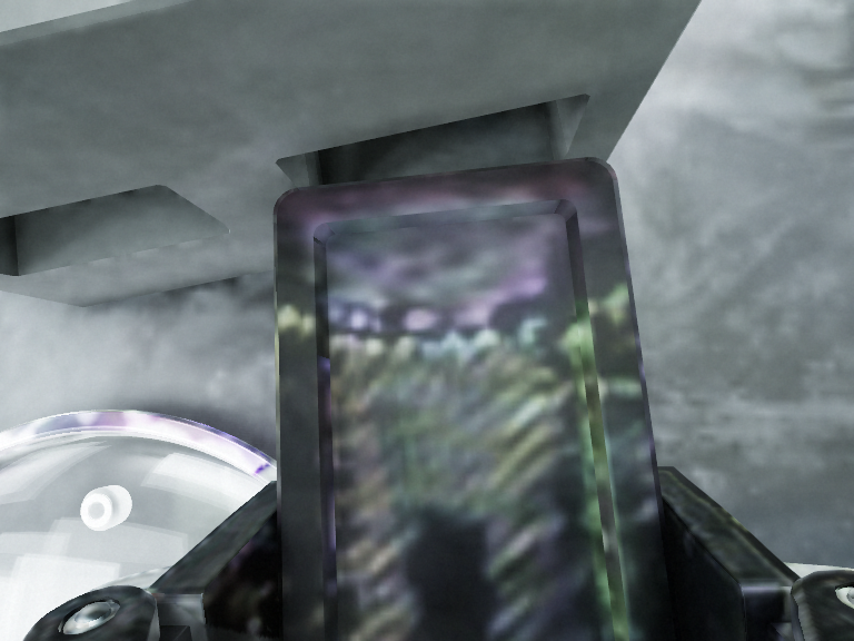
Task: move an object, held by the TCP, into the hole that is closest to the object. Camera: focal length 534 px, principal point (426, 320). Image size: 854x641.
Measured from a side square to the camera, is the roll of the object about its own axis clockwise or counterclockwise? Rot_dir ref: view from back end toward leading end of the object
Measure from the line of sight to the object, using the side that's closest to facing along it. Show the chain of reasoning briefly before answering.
Across its leading end, its midline runs from (304, 218) to (590, 190)
Square to the camera, that would run from (302, 216) to (589, 192)
So it's rolled about 2° counterclockwise
Answer: counterclockwise
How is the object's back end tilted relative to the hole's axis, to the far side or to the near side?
near side
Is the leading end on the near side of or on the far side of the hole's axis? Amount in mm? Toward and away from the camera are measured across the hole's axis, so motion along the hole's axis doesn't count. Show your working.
Leading end at (444, 204), hole at (435, 162)
Gap along the axis ≈ 11.2 mm
Pushed straight in, it lands at (433, 145)
Its miss has a component of 17.1 px to the near side
Scale that way ≈ 2.34 px/mm
Offset = 17.1 / 2.34 = 7.3 mm
Answer: near side, 7.3 mm
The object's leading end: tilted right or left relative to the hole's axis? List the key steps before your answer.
Leading end at (444, 204)
50 mm back along its center line: (466, 499)
If it were straight, that would be at (499, 492)
The difference has a component of 33.1 px left
At about 6.18 px/mm, that's 33.1 / 6.18 = 5.4 mm
Its back end leans asin(5.4 / 50) = 6° that way, so its leading end points right
Answer: right
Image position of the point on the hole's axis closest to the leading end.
(445, 217)
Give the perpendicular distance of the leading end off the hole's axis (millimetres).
7.3 mm
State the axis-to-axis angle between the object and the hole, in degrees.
7 deg
